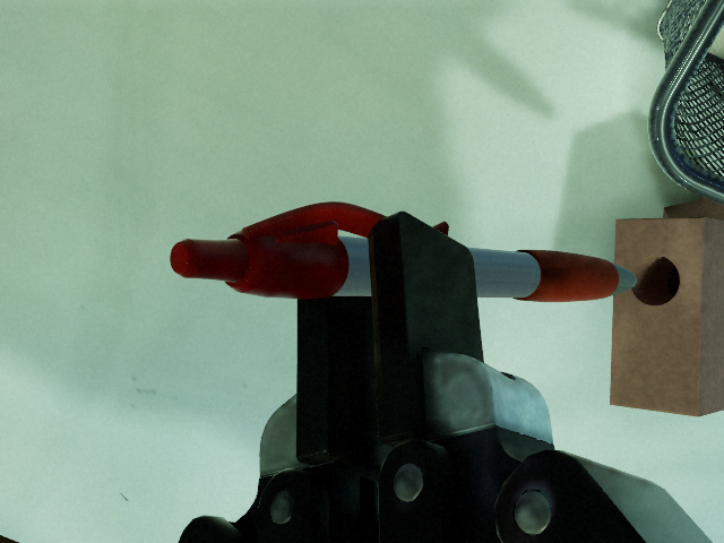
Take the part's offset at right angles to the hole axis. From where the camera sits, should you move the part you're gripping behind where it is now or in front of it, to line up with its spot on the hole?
Behind
